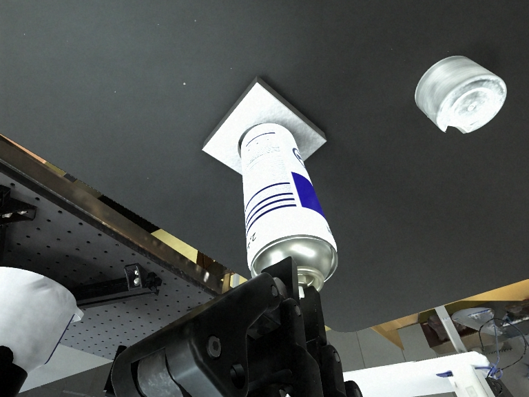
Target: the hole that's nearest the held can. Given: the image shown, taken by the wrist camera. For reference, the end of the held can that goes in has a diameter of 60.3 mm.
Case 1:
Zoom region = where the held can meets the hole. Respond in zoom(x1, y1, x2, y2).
zoom(150, 90, 410, 350)
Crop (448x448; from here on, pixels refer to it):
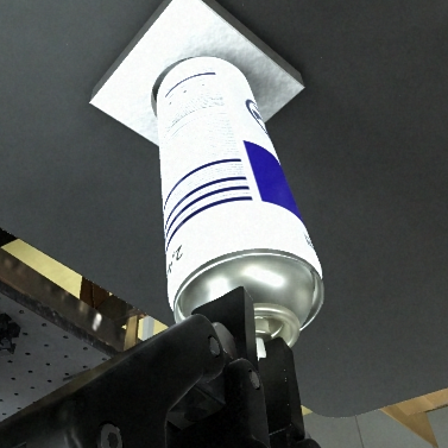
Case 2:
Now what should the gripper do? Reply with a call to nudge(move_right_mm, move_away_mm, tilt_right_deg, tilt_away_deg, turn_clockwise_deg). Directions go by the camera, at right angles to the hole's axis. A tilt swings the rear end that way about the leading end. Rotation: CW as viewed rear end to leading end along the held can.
nudge(-2.6, 5.4, -5, 5, 0)
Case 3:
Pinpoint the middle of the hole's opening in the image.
(199, 100)
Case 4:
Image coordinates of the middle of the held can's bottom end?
(203, 98)
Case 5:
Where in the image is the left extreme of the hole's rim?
(150, 102)
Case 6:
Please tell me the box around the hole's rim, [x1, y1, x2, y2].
[151, 56, 248, 139]
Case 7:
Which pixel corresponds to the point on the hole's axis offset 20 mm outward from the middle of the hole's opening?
(200, 118)
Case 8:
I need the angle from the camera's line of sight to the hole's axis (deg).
32.8°
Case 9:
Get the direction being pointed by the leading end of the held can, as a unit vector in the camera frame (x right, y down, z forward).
[-0.09, -0.61, 0.78]
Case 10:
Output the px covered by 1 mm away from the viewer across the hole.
1.3
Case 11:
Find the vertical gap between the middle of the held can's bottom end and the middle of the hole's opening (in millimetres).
5.1 mm
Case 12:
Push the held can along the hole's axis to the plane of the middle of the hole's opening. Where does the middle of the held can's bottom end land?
(203, 93)
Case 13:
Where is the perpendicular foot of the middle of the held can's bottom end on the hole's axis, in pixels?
(199, 105)
